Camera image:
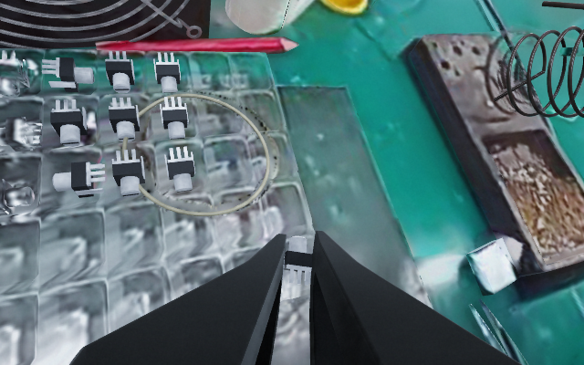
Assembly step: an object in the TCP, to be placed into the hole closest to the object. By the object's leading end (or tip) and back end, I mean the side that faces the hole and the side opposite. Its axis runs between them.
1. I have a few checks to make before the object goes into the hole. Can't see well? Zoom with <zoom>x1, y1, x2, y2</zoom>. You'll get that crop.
<zoom>220, 225, 360, 365</zoom>
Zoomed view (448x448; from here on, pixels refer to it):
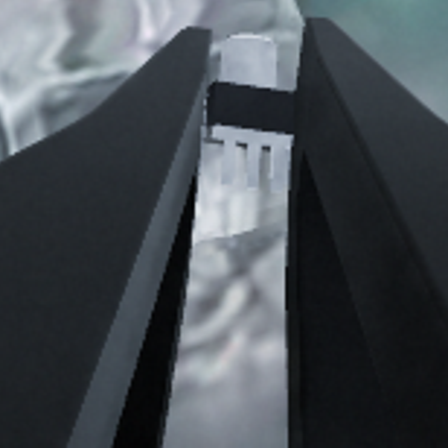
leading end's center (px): (232, 125)
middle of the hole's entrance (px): (253, 116)
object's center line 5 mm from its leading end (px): (245, 117)
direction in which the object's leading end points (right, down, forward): [-0.27, 0.40, 0.87]
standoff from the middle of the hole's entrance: 9.4 mm
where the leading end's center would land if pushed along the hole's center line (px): (211, 140)
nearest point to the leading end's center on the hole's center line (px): (276, 99)
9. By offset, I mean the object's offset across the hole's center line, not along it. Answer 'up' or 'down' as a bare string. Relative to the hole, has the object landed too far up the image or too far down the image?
down
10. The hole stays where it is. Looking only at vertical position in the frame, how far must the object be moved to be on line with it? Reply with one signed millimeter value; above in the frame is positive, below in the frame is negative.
+3.3 mm
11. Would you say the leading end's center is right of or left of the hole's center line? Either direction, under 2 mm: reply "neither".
left
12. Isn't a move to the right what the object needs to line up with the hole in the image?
Yes
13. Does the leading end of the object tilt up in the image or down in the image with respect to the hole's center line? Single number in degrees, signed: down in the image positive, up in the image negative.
-1
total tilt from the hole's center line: 1 deg
